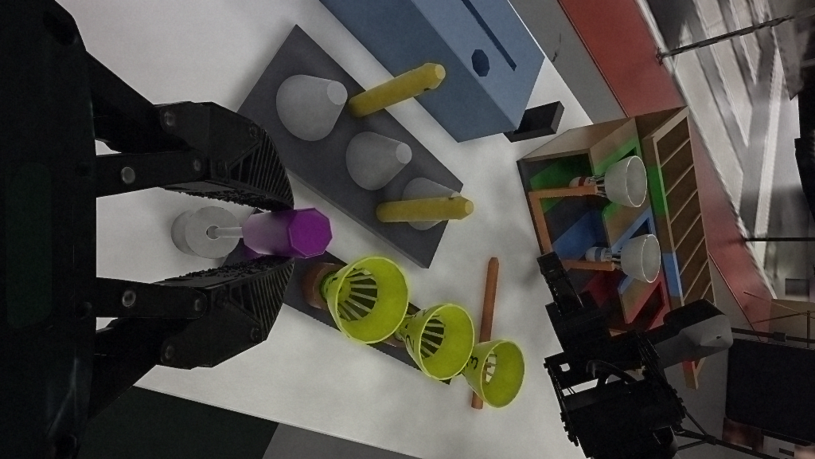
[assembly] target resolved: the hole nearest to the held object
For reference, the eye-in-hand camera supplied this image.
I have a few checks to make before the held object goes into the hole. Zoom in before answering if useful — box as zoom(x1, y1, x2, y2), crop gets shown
zoom(160, 180, 260, 280)
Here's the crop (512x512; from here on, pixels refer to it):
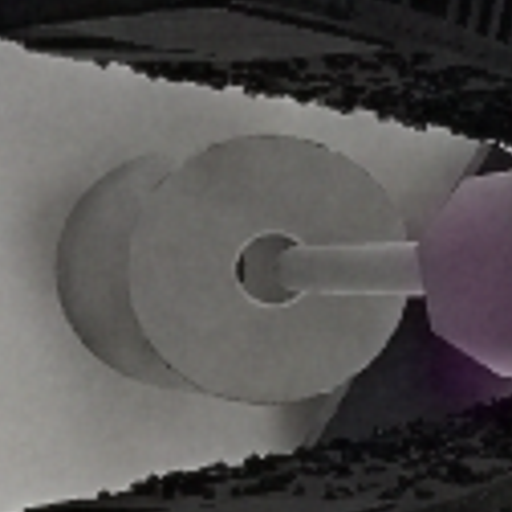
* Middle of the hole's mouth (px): (274,269)
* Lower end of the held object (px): (295,269)
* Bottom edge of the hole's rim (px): (273,304)
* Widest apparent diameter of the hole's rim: 74 px
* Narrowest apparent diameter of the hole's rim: 69 px
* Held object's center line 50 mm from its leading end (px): (416,269)
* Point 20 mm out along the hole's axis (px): (316,269)
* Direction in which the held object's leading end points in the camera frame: [-0.63, 0.00, 0.78]
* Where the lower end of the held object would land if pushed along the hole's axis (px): (262,268)
